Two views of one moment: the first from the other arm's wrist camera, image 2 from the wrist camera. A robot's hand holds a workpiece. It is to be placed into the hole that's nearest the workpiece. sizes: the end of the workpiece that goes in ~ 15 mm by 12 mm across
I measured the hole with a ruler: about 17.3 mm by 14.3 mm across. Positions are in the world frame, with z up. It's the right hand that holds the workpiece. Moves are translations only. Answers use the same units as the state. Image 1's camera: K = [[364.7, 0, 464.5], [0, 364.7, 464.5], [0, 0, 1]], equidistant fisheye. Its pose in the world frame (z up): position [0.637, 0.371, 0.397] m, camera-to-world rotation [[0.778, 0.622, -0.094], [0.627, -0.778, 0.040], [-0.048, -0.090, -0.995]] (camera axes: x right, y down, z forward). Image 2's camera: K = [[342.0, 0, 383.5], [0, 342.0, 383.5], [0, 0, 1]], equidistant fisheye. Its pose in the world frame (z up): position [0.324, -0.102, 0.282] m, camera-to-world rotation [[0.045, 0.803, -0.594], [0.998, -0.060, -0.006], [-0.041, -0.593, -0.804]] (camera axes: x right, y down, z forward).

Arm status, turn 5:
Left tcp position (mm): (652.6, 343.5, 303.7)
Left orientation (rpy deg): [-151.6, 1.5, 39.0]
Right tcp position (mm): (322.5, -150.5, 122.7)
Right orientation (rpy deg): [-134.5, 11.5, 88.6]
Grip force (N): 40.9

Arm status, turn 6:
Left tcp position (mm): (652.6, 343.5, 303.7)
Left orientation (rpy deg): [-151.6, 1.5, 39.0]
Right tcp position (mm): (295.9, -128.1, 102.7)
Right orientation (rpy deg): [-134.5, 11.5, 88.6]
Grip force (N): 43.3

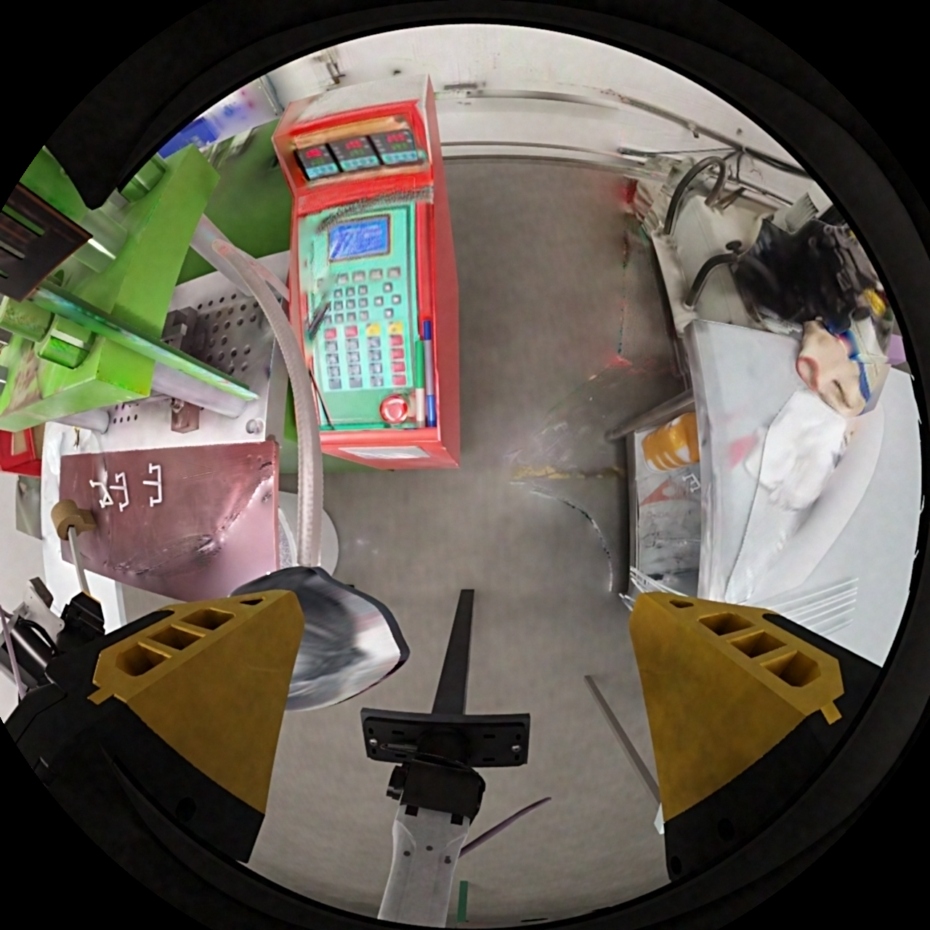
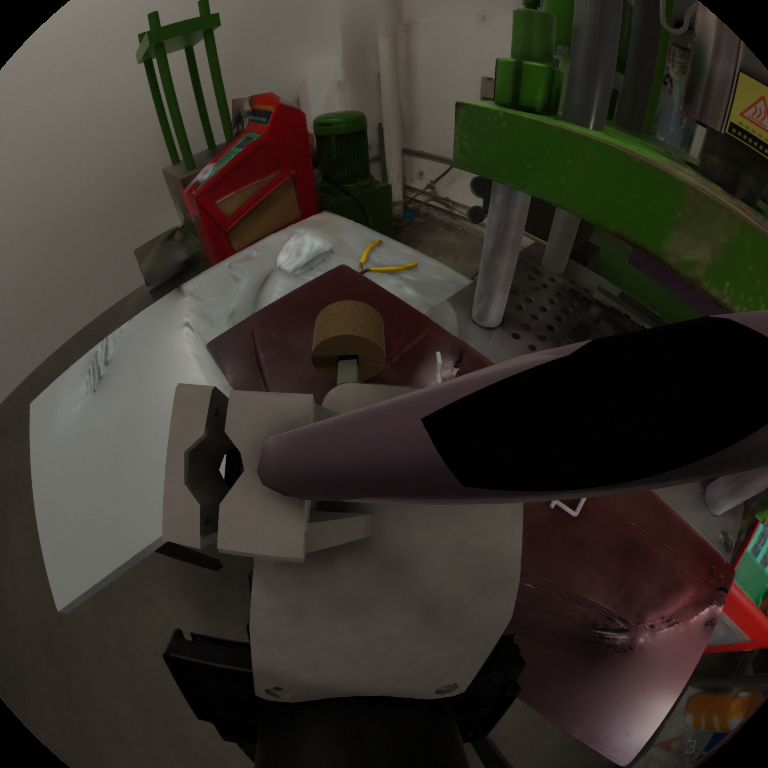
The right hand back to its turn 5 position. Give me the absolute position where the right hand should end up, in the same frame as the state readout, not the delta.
(322.5, -150.5, 122.7)

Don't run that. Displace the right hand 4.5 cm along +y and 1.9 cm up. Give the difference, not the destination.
(0.0, 45.0, 19.0)
